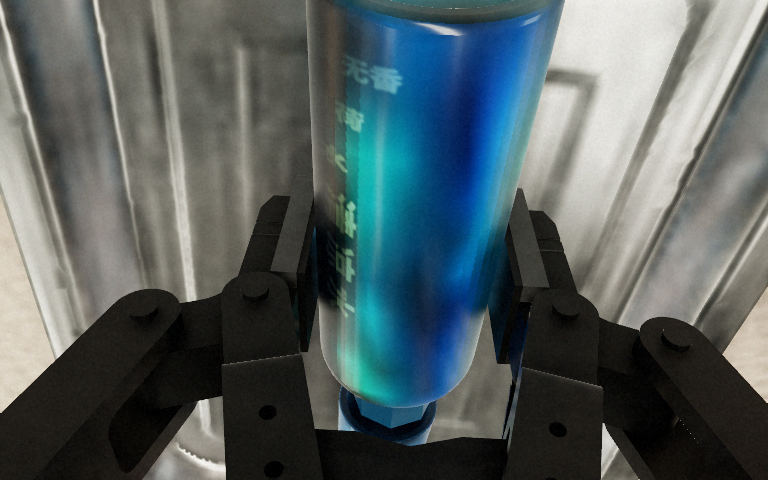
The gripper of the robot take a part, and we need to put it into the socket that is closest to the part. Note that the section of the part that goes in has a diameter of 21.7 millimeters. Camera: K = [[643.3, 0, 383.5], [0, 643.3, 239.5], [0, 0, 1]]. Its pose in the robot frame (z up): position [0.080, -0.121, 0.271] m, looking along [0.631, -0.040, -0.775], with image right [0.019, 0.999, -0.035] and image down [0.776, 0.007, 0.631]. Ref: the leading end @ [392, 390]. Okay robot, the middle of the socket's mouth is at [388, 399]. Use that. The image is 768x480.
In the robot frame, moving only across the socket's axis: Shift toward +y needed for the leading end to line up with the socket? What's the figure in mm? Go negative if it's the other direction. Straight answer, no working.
-1

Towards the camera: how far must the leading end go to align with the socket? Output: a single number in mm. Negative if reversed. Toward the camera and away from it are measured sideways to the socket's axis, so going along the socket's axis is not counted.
-2

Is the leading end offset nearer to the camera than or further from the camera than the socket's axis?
Nearer

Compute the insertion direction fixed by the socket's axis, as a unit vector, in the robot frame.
[0.99, -0.12, 0.00]

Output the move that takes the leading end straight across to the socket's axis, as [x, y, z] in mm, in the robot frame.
[-0.1, -0.6, -1.7]

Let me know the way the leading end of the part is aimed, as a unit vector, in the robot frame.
[0.99, -0.07, -0.11]

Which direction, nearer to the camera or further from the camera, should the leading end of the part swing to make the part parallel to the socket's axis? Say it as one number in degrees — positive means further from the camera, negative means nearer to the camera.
-6.8

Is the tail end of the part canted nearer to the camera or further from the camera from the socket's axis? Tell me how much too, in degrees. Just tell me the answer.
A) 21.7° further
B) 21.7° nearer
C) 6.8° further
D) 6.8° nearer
D

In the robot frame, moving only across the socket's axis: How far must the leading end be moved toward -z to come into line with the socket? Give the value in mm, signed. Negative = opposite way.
+2

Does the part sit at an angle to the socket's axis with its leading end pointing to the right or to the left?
Right

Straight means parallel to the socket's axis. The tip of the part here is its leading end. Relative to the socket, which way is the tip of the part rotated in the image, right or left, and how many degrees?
Right, 2.4 degrees

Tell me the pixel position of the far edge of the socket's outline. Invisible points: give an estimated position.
[394, 366]

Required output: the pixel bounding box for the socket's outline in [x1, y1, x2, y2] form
[346, 366, 429, 435]

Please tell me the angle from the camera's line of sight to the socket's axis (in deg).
37.2

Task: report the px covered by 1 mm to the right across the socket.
3.4

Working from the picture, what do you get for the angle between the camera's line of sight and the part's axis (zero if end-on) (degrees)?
31.2

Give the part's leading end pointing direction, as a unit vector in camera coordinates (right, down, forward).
[-0.05, 0.70, 0.72]

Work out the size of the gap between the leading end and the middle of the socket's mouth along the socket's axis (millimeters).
6

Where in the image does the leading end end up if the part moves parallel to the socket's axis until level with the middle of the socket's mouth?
[390, 404]

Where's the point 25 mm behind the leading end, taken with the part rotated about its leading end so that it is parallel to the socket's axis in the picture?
[403, 331]

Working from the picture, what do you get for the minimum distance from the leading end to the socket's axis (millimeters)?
2
